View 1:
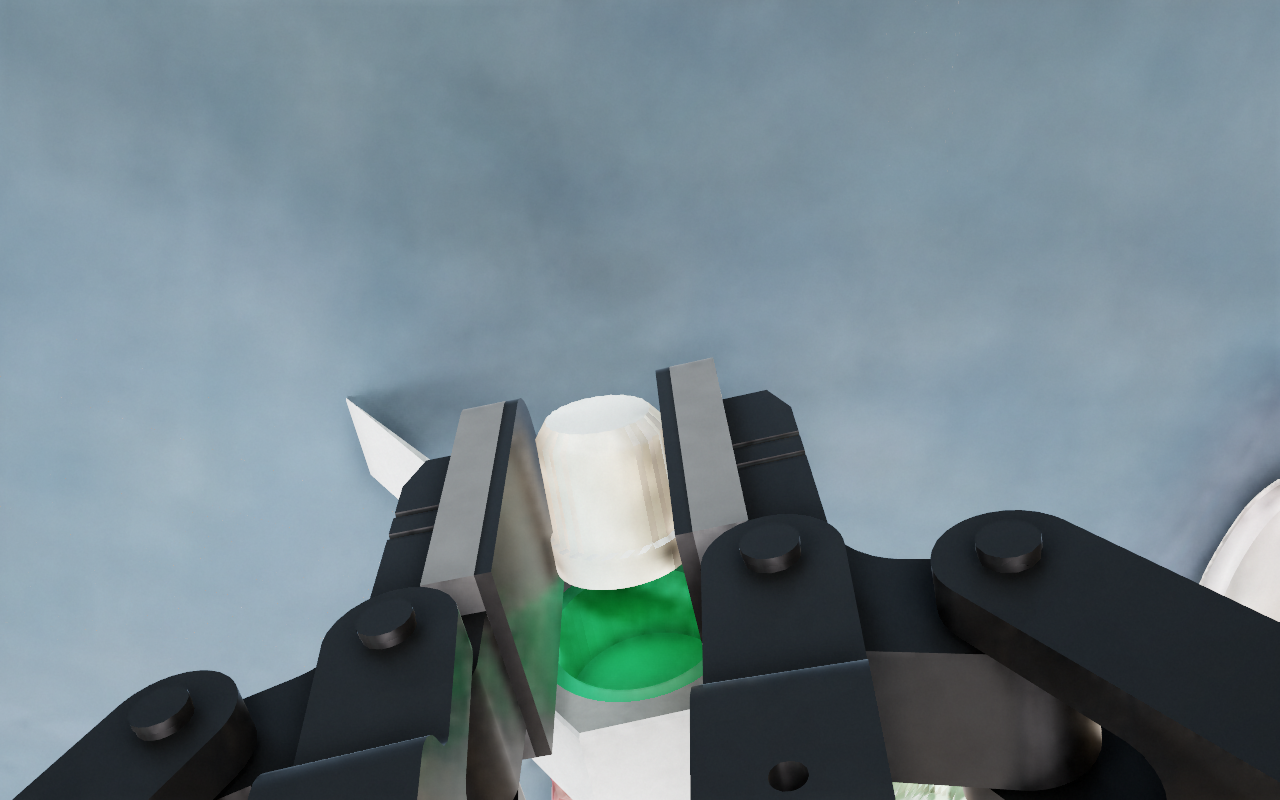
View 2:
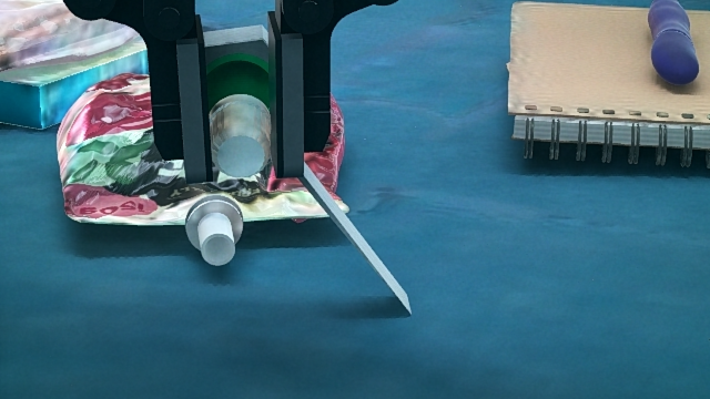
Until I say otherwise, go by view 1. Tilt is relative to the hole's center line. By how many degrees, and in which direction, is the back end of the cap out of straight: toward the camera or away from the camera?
13°, away from the camera
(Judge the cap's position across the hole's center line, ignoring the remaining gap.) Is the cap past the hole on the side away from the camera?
Yes
